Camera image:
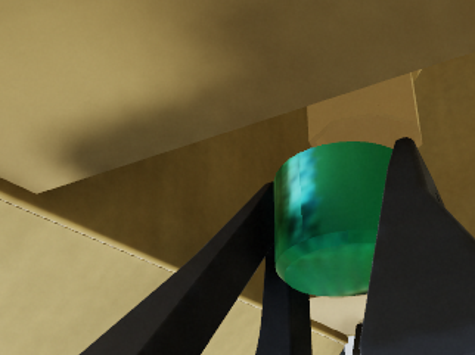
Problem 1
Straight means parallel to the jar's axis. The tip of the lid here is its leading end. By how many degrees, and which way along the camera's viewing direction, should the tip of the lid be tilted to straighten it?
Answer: 5° toward the camera

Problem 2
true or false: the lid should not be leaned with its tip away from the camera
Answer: true

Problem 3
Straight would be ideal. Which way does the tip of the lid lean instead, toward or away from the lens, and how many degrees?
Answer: Away from the lens, 5°

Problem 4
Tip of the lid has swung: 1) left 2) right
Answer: 1

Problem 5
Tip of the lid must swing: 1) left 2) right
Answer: 2

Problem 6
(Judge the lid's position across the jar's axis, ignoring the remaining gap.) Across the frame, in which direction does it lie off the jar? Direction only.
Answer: left

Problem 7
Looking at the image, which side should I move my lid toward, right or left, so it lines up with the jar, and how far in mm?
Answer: Right, 6.2 mm

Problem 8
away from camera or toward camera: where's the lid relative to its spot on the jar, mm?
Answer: away from camera, 3.1 mm
